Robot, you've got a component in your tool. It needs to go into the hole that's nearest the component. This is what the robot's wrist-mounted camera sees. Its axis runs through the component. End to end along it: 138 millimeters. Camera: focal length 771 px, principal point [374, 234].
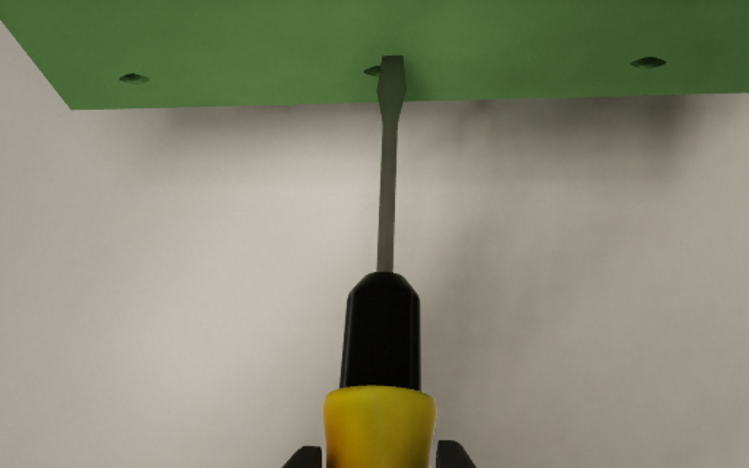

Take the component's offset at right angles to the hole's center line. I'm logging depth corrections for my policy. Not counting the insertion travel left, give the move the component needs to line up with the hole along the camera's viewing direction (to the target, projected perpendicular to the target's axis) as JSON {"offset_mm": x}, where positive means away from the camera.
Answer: {"offset_mm": 7.3}
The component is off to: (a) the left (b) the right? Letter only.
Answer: b
